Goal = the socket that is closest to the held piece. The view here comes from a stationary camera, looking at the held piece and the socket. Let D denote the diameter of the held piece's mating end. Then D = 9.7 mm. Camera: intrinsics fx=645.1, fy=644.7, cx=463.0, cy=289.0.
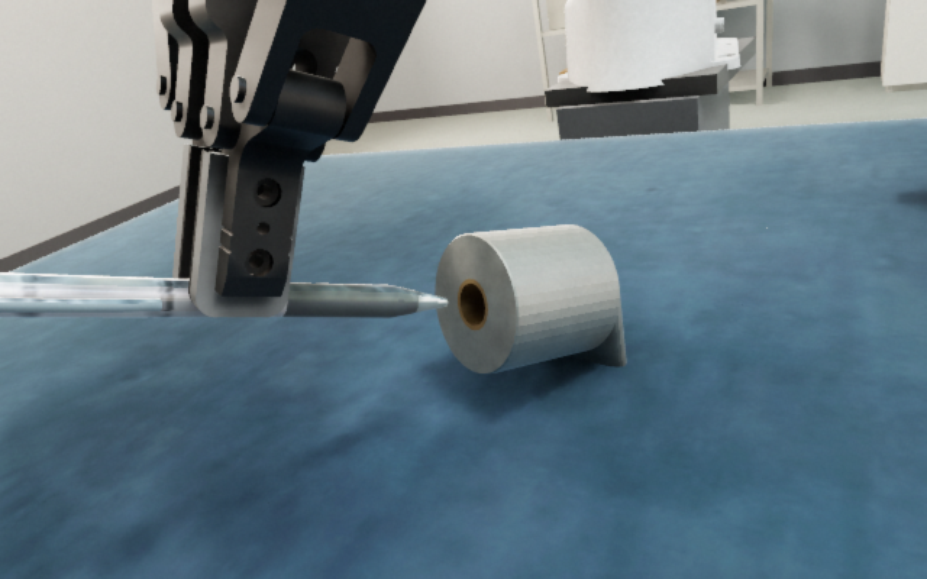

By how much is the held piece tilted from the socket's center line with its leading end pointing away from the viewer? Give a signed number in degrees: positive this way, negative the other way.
5

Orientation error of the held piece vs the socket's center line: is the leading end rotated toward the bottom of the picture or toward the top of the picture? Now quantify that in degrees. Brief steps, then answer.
Leading end at (445, 302)
50 mm back along its center line: (296, 299)
If it were straight, that would be at (292, 326)
The difference has a component of 25.1 px toward the top of the picture
At about 3.68 px/mm, that's 25.1 / 3.68 = 6.8 mm
Its tail end leans asin(6.8 / 50) = 8° that way, so its leading end points toward the bottom of the picture
So: 8° down
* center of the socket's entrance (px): (472, 304)
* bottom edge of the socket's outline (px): (475, 325)
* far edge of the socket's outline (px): (460, 306)
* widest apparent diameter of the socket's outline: 43 px
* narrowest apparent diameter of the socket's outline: 24 px
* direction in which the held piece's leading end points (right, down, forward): [0.78, 0.03, 0.62]
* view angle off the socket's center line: 56°
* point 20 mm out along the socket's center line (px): (419, 313)
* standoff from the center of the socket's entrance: 9.9 mm
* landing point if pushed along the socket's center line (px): (470, 298)
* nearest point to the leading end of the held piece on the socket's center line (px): (446, 308)
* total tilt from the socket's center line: 9°
